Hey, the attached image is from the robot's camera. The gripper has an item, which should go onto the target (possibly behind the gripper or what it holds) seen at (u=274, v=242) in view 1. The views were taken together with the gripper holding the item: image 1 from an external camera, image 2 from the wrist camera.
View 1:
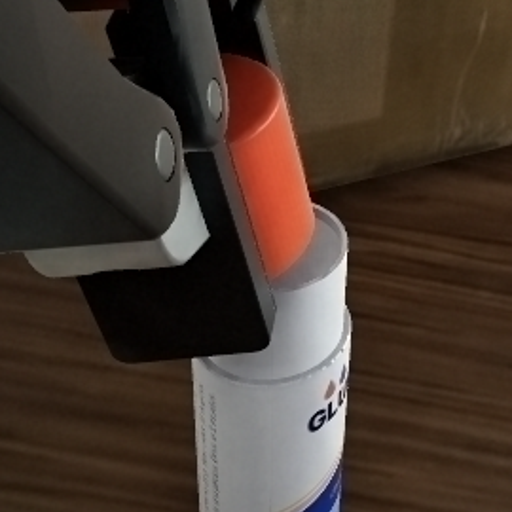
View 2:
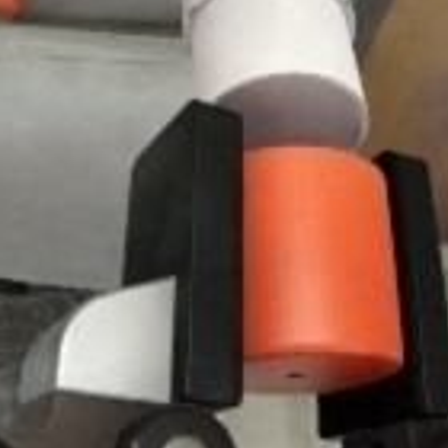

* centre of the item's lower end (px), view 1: (225, 237)
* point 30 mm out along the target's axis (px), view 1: (276, 86)
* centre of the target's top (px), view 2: (283, 133)
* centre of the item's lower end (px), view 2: (287, 191)
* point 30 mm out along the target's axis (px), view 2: (310, 336)
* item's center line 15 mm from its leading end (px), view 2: (292, 295)
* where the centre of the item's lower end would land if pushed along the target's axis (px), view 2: (284, 168)
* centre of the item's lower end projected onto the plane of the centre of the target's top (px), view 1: (226, 256)
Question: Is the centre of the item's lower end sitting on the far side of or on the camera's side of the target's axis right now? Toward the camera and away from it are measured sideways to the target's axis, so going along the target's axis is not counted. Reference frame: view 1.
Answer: camera's side
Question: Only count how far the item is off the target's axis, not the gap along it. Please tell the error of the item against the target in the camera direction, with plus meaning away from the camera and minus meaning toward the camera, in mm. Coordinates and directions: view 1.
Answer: -2.7 mm
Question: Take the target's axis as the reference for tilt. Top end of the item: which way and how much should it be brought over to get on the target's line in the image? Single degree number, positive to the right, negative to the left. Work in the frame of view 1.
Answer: 12°
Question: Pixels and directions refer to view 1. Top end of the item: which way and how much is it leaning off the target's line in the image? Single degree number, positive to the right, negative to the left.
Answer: -12°
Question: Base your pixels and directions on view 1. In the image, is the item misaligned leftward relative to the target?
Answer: Yes
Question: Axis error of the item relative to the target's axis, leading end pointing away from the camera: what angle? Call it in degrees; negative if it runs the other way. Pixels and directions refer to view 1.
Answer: +1
